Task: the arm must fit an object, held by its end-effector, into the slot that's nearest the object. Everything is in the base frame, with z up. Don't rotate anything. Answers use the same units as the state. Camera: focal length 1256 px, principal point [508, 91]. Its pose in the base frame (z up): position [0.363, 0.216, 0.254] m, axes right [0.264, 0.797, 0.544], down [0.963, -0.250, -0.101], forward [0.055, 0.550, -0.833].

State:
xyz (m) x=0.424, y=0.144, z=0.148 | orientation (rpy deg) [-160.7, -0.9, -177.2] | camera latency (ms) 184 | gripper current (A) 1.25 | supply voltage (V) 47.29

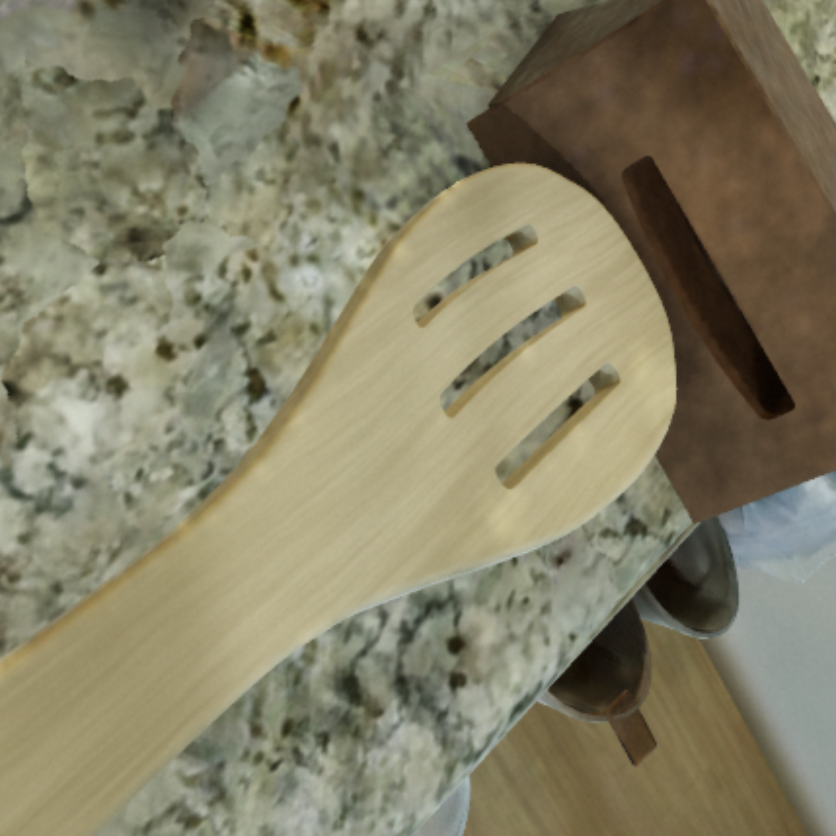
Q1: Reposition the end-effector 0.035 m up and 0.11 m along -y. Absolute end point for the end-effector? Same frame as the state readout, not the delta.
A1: x=0.424, y=0.034, z=0.183

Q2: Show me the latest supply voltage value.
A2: 47.29 V

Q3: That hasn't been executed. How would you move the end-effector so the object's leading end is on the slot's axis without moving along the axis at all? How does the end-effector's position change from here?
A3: x=0.009, y=0.006, z=0.011
